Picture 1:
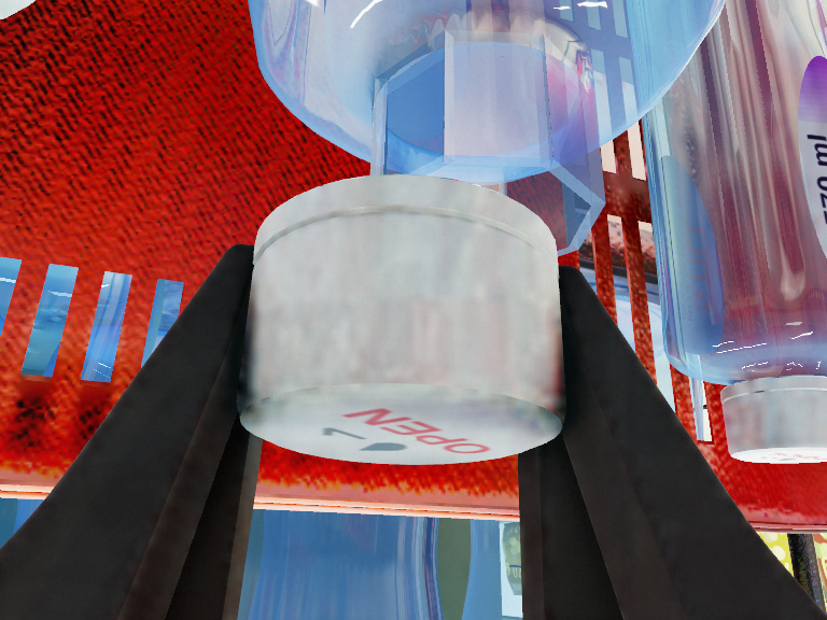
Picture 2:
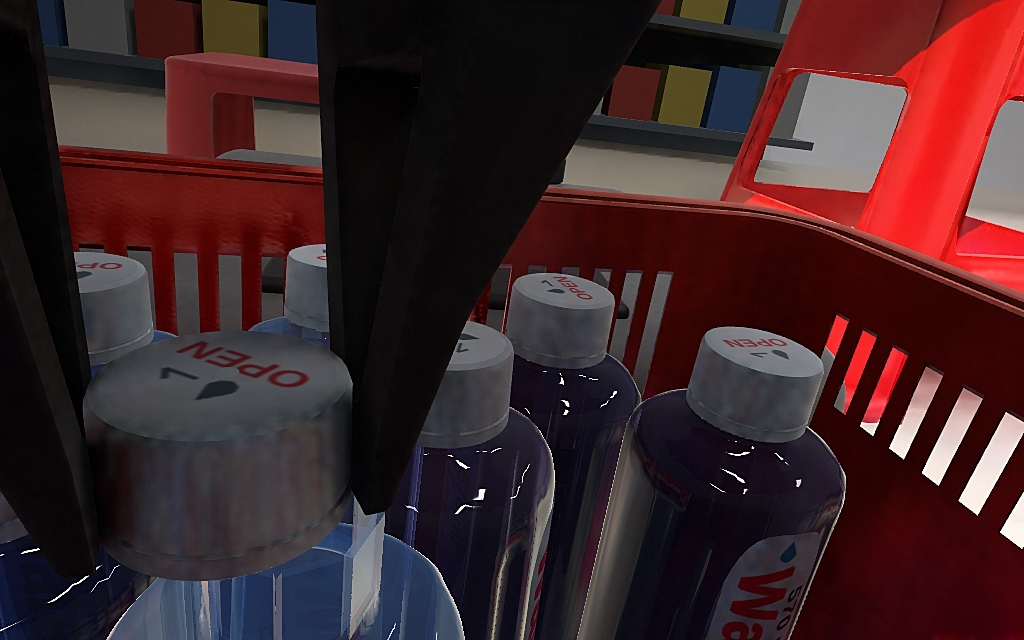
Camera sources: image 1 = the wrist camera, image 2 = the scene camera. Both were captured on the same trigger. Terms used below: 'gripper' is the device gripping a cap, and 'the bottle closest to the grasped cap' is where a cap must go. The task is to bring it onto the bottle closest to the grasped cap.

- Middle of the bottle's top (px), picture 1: (481, 223)
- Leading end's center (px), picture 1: (406, 260)
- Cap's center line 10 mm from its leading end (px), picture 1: (403, 345)
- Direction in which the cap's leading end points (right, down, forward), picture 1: [0.02, -0.91, 0.41]
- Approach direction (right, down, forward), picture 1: [0.02, -0.92, 0.39]
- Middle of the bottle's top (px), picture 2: (293, 510)
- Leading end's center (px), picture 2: (232, 498)
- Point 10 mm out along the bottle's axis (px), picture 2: (293, 454)
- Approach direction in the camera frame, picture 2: [-0.13, 0.92, 0.38]
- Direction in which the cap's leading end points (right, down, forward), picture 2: [-0.12, 0.93, 0.36]
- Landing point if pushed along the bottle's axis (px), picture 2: (233, 525)
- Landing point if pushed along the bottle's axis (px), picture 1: (407, 222)
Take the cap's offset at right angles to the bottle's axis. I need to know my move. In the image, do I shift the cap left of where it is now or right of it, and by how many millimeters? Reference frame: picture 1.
Right of it, 8.3 mm
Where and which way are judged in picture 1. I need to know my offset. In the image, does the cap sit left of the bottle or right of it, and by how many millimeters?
Left of it, 8.3 mm
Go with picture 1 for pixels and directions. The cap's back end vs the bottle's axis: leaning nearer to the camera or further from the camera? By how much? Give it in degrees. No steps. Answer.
1° nearer
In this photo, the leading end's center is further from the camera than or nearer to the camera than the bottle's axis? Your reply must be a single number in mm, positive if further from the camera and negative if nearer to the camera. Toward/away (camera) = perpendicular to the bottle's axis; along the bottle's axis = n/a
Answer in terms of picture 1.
-0.4
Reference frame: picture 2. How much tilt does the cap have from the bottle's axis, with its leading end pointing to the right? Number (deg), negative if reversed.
0
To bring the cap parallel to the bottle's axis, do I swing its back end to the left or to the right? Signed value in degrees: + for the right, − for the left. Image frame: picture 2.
0
